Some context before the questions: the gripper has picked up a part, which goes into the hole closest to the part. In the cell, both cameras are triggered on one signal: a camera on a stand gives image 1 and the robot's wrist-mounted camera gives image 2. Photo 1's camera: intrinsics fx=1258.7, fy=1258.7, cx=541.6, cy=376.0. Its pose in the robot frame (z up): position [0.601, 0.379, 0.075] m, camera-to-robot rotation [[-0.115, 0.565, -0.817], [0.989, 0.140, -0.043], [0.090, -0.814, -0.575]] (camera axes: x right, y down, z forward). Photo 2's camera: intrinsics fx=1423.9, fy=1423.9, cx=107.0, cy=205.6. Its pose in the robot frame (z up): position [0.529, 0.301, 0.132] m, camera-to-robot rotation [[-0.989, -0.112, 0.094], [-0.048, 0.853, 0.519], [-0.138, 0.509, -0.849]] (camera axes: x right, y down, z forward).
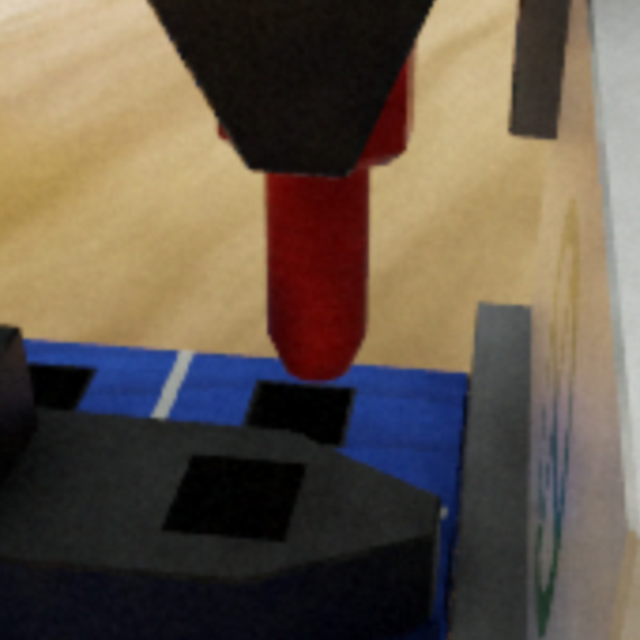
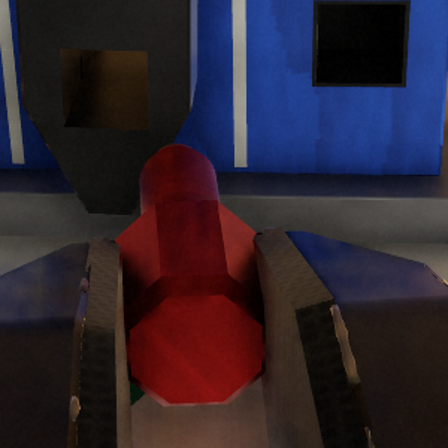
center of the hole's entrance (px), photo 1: [236, 496]
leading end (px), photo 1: [317, 370]
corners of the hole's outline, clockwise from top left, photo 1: [192, 453], [308, 464], [284, 542], [159, 531]
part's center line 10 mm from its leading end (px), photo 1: [317, 227]
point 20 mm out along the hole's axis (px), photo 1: [218, 219]
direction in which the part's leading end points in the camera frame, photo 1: [-0.08, 0.89, 0.45]
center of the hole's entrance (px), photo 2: [104, 90]
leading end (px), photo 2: [175, 164]
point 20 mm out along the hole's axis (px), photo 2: [67, 206]
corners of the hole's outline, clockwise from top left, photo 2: [59, 48], [147, 51], [149, 130], [63, 127]
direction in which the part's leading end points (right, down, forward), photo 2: [-0.01, -0.50, 0.87]
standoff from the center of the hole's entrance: 6 mm
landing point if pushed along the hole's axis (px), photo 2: [182, 133]
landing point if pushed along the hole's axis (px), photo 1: [318, 437]

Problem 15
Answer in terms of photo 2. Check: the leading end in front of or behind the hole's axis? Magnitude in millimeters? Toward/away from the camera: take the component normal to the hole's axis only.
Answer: 2 mm behind

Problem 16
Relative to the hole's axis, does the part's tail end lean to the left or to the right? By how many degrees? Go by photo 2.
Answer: 8° right

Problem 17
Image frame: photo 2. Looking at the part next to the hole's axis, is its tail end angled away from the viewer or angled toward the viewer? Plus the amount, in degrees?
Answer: 3° toward

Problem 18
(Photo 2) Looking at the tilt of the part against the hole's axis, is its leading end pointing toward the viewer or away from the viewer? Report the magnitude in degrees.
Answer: 3° away
